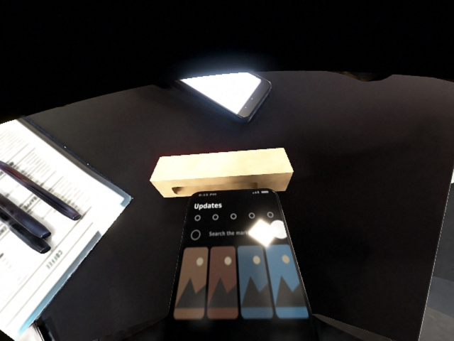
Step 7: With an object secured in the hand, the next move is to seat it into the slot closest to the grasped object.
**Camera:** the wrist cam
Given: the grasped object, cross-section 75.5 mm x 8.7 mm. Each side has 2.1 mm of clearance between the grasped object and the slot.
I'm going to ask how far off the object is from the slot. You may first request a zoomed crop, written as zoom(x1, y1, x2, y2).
zoom(150, 131, 360, 341)
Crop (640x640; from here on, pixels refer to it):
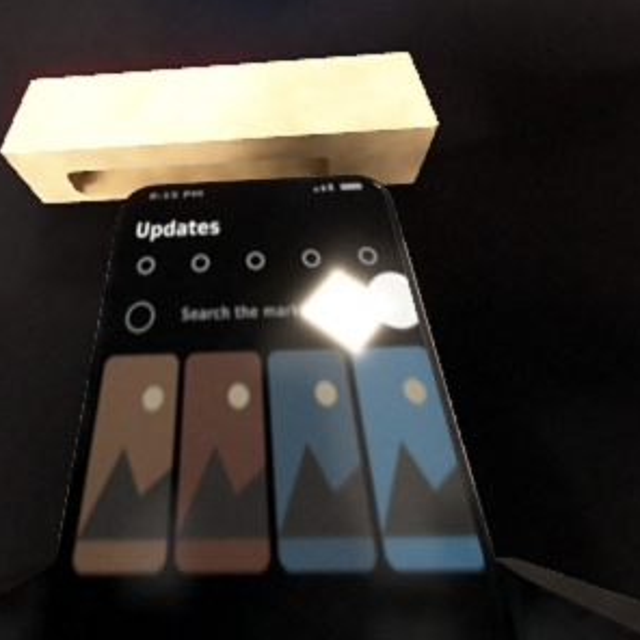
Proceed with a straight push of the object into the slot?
Not yet. Shift the object 16 mm left and 4 mm farther from the camera. Then guide it straight in.
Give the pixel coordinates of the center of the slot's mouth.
[198, 176]
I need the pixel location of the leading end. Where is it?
[252, 184]
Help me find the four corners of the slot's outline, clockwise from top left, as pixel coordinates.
[62, 172], [332, 156], [328, 180], [78, 194]
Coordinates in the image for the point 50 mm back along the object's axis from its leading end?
[261, 382]
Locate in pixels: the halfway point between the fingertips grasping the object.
[263, 605]
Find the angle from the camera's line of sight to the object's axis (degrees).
58 degrees
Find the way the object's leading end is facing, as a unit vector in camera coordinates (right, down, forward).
[-0.01, -0.76, 0.65]
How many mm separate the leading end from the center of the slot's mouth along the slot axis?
5 mm
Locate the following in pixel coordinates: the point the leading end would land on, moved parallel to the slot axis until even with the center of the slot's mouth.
[251, 170]
